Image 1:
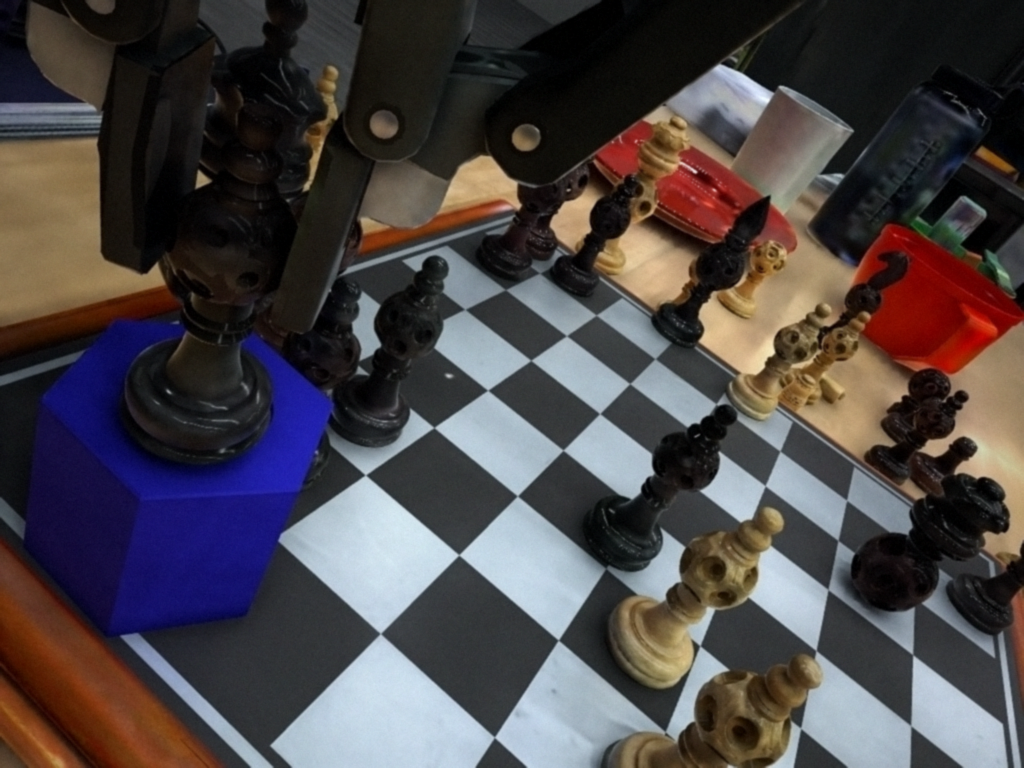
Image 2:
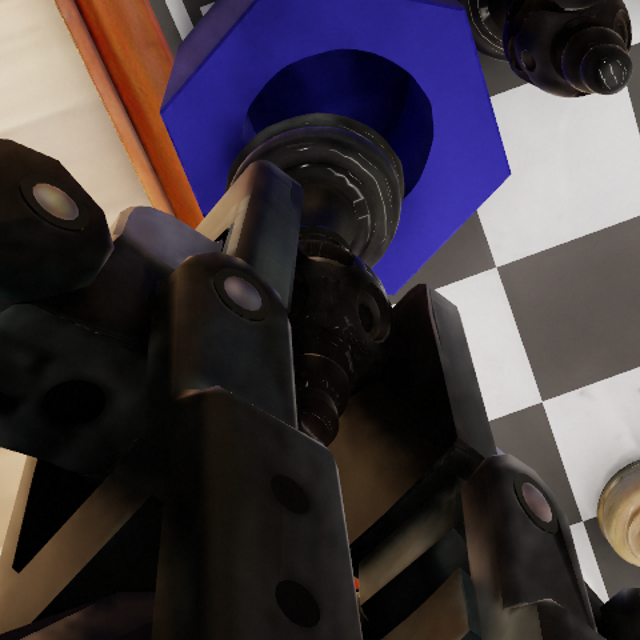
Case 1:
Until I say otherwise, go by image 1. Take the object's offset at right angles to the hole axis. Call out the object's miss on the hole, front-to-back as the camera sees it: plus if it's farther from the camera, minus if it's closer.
-8.6 mm

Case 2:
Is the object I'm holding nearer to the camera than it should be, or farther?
It's nearer than it should be.

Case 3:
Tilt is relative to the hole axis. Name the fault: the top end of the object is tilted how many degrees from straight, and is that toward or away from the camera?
3 degrees toward the camera

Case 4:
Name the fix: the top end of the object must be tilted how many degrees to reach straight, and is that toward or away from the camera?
3 degrees away from the camera

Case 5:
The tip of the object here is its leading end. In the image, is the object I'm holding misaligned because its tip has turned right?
Yes

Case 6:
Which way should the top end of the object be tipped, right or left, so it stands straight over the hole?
It should be tipped right.

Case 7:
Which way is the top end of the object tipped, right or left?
It's tipped left.
